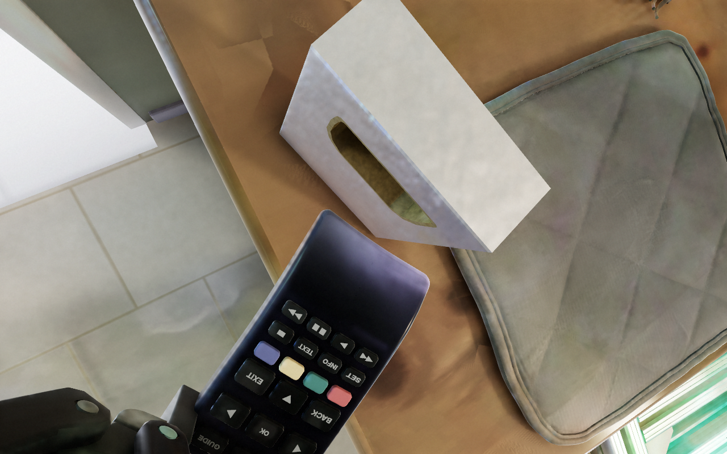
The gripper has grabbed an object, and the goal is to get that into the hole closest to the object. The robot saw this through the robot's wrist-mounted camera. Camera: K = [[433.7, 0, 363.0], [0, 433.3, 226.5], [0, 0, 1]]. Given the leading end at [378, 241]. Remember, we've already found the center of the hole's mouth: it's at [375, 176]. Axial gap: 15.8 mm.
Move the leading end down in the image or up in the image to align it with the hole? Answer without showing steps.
Up
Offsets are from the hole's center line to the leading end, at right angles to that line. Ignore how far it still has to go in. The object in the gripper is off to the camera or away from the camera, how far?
To the camera, 2 mm.
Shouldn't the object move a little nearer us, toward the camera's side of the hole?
No
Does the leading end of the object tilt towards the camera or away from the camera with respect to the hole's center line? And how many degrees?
10.1 degrees towards
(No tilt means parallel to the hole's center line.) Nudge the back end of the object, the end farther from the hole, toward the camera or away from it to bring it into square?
Toward the camera
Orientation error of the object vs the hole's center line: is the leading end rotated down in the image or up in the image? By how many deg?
10.1 degrees up
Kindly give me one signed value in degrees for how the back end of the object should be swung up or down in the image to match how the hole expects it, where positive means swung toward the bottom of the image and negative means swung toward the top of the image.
-10.1°
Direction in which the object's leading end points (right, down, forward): [0.57, -0.82, 0.00]
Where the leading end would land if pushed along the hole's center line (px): [410, 209]
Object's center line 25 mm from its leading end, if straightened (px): [325, 294]
